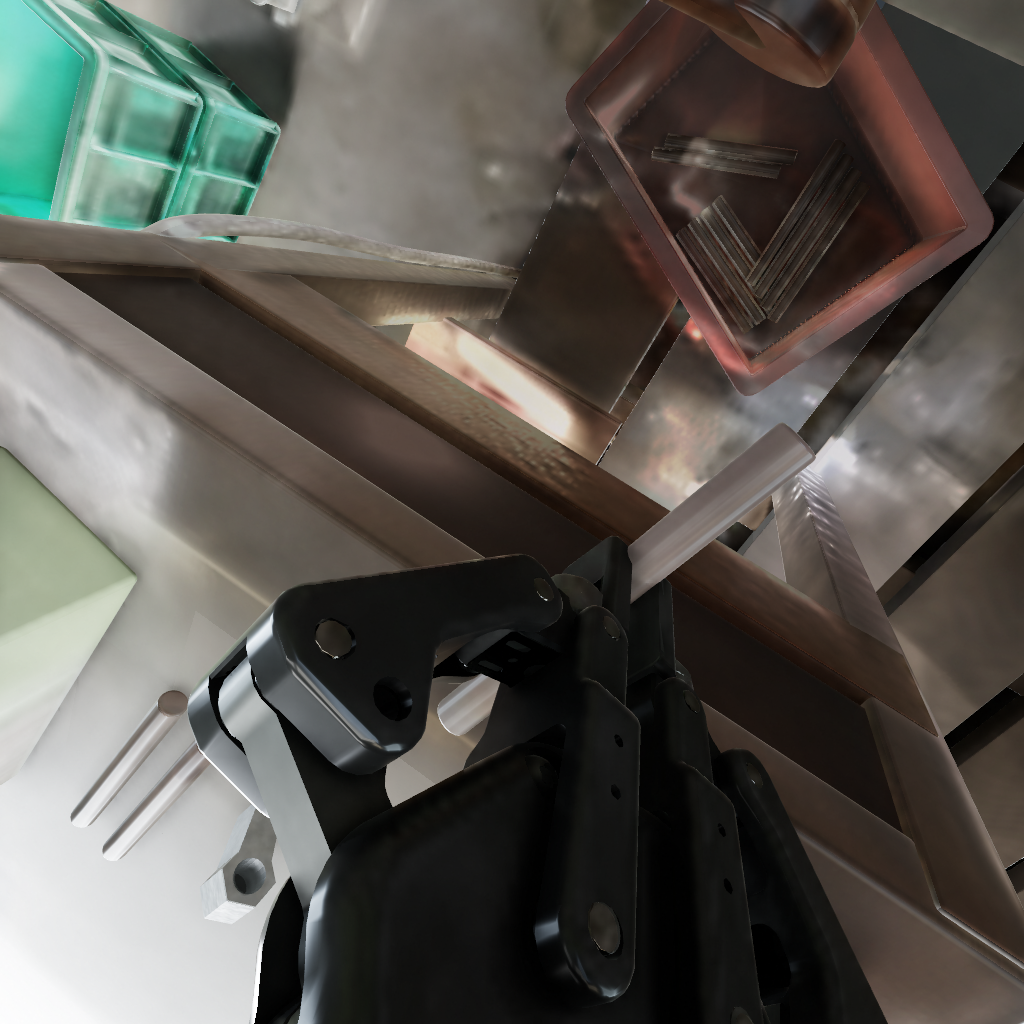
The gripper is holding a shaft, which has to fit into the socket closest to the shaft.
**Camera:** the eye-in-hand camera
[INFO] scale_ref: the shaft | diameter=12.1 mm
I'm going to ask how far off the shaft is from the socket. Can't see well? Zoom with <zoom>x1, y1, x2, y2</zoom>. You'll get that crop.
<zoom>220, 540, 650, 970</zoom>
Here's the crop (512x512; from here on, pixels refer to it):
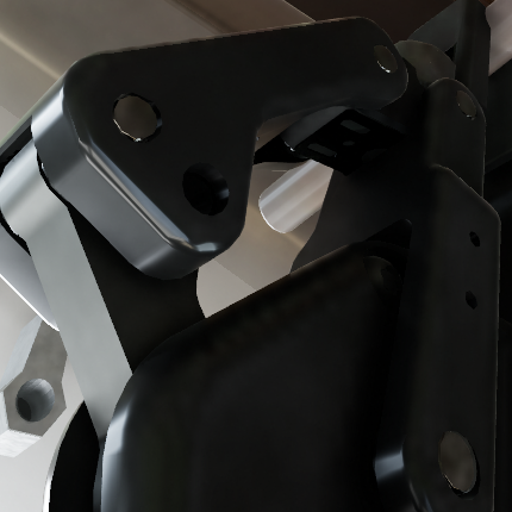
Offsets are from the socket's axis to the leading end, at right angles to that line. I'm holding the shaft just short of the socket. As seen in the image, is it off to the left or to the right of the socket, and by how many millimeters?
To the right, 5 mm
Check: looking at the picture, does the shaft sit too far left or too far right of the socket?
Too far right
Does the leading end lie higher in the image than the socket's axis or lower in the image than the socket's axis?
Higher
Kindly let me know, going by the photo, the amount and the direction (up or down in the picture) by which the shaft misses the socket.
Up, 6 mm
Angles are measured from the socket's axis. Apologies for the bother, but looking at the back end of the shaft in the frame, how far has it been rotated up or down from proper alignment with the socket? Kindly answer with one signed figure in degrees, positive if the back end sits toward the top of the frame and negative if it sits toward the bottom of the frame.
+7.2°
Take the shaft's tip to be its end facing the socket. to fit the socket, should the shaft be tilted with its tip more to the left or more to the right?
right
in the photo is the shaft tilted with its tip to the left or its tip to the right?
left
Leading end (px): x=275, y=212
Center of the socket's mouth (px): x=35, y=399
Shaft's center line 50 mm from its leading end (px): x=417, y=98
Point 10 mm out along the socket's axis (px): x=48, y=389
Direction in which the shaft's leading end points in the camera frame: [-0.70, 0.64, 0.32]
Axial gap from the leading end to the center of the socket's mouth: 126 mm
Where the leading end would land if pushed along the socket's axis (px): x=55, y=383
